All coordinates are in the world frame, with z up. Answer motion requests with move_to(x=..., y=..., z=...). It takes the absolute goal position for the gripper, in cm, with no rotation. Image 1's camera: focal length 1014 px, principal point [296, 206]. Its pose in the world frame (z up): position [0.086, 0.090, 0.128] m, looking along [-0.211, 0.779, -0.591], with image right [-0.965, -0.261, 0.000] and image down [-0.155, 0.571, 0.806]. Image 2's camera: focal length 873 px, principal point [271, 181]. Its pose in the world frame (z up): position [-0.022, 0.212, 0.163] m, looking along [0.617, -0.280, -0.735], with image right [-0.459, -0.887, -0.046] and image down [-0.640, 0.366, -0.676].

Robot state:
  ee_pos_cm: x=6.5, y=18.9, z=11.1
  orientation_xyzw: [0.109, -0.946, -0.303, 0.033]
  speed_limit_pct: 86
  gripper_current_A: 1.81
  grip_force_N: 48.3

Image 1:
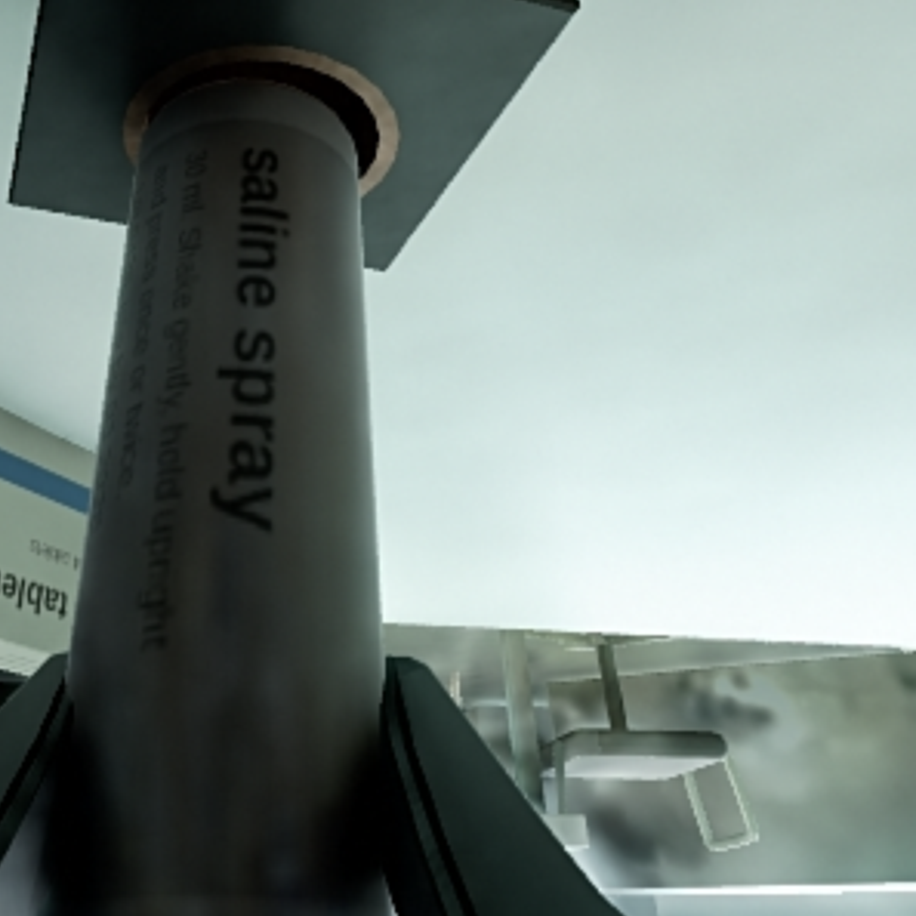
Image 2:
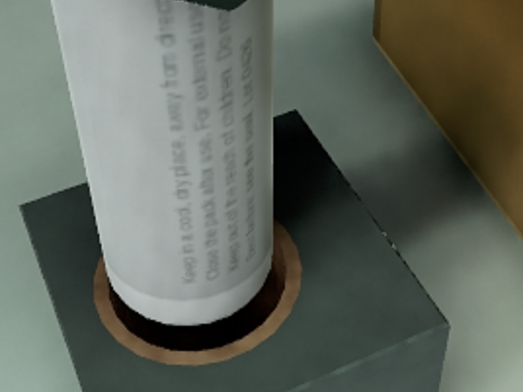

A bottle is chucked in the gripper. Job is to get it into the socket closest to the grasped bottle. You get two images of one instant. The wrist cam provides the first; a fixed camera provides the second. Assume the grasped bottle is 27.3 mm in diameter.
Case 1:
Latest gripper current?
1.81 A
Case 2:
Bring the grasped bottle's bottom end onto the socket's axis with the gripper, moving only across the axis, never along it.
move_to(x=6.3, y=18.9, z=11.1)
